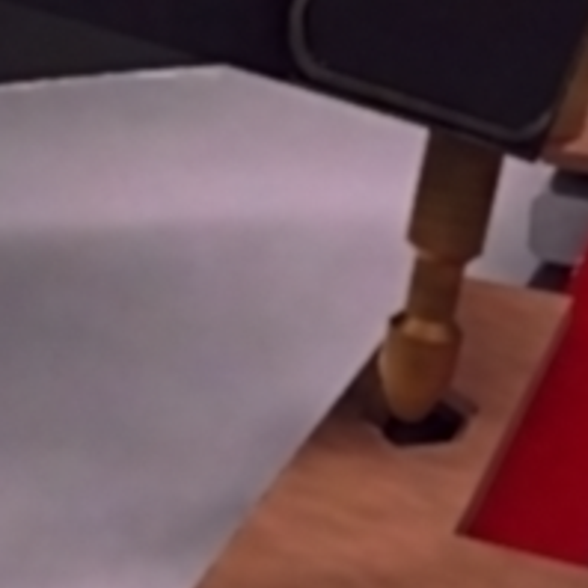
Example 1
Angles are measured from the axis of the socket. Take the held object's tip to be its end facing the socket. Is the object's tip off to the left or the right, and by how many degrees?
The left, 11°
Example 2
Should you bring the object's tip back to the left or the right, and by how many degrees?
The right, 11°
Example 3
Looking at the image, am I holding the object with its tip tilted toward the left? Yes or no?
Yes
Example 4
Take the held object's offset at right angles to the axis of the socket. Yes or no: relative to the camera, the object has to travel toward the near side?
No
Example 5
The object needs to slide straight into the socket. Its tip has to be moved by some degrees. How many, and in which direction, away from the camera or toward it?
14 degrees, away from the camera.
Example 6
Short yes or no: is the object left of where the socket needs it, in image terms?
Yes
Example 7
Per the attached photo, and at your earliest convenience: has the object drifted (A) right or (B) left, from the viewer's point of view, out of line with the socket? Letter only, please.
B
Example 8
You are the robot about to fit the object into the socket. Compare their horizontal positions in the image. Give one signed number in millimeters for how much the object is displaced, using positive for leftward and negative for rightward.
+1.1 mm
